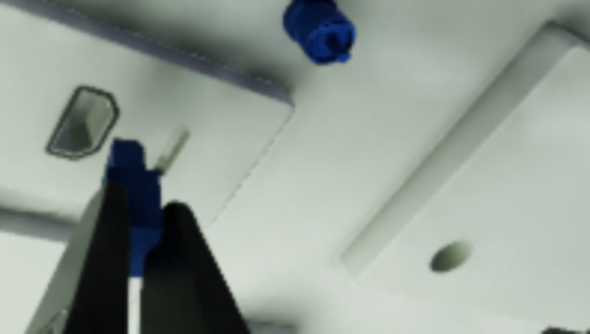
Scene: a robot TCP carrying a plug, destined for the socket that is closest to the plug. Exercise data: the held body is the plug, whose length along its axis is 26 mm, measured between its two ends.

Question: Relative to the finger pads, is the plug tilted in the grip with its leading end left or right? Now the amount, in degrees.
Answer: Hard to tell from this view: somewhere between 7° left and 22° right. I'd look again from closer, or from another side.
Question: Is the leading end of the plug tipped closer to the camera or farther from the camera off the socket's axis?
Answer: closer
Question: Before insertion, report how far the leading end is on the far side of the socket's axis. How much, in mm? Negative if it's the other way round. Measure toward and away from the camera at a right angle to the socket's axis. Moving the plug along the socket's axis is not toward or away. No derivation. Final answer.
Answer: 3.2
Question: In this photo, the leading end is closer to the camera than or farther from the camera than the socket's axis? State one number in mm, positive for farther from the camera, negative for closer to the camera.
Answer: 3.2
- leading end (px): [123, 161]
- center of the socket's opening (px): [84, 125]
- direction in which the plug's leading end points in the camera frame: [-0.05, -0.78, 0.62]
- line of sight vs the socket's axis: 38°
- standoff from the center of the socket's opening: 14.0 mm
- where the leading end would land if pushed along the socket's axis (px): [111, 127]
